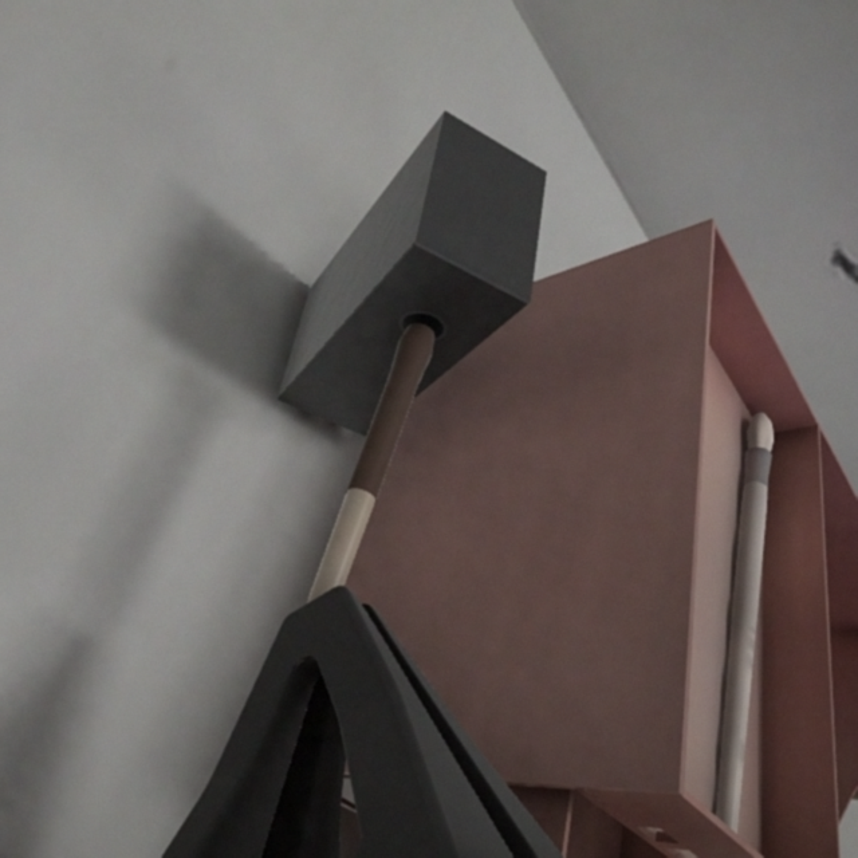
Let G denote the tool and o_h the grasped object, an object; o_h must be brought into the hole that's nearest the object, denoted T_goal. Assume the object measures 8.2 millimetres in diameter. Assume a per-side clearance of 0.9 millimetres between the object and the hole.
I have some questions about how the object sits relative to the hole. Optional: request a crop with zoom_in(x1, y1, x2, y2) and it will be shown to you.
zoom_in(310, 270, 520, 480)
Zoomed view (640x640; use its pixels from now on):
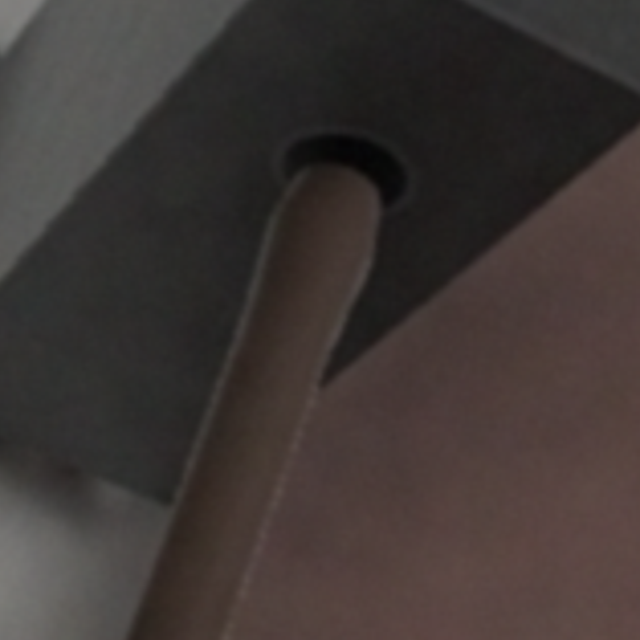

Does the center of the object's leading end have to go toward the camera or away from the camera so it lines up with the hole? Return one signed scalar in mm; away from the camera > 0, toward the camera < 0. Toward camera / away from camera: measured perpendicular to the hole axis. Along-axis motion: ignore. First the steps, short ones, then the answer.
Leading end at (338, 193), hole at (344, 173)
Gap along the axis ≈ 4.3 mm
Pushed straight in, it lands at (347, 149)
Its miss has a component of 24.6 px toward the camera
Scale that way ≈ 7.69 px/mm
Offset = 24.6 / 7.69 = 3.2 mm
=> 3.2

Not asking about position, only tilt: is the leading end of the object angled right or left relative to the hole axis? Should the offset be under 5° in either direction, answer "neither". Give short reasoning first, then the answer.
Leading end at (338, 193)
30 mm back along its center line: (223, 505)
If it were straight, that would be at (270, 525)
The difference has a component of 49.2 px left
At about 14.0 px/mm, that's 49.2 / 14.0 = 3.5 mm
Its rear end leans asin(3.5 / 30) = 7° that way, so its leading end points right
=> Right
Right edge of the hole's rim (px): (407, 186)
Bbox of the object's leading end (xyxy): [294, 161, 382, 224]
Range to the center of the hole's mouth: 20.2 cm
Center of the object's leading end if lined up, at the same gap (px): (335, 217)
